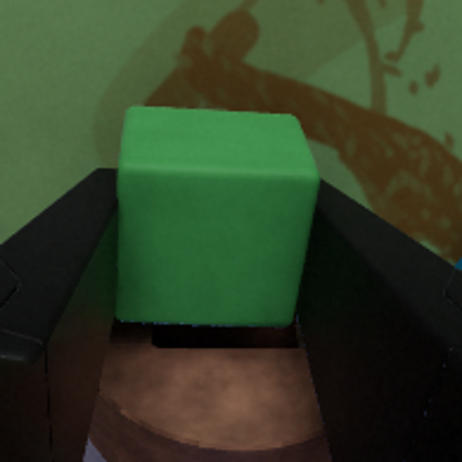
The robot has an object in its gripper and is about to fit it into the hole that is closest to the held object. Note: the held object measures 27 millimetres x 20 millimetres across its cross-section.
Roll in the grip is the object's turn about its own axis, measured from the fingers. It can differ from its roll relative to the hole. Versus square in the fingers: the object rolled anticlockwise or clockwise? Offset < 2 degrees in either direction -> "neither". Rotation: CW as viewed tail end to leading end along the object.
neither

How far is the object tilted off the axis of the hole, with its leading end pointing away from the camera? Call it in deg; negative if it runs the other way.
-10

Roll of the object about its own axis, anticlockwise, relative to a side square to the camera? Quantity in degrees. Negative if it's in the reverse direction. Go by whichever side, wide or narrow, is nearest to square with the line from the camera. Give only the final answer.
6

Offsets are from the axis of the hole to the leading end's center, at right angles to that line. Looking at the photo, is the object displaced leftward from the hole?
Yes

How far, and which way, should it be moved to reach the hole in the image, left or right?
5.7 mm right

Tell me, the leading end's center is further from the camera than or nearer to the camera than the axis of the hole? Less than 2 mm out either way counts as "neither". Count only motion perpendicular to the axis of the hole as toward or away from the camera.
nearer

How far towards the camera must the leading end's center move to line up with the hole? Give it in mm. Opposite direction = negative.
-3.5

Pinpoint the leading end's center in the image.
(201, 287)

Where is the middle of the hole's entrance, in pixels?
(234, 300)

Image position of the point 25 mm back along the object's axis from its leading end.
(216, 148)

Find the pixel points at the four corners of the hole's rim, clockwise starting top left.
(153, 256), (306, 258), (323, 347), (151, 347)

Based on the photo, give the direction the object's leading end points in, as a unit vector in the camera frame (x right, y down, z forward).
[-0.06, 0.91, 0.42]

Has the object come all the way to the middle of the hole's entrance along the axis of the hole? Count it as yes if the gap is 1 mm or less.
no

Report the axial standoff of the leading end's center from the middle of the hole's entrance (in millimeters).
6.2 mm

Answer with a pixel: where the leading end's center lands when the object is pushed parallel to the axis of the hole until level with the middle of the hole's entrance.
(199, 312)

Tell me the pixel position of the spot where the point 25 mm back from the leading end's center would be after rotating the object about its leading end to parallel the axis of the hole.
(211, 164)

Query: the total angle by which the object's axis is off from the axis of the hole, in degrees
10 degrees
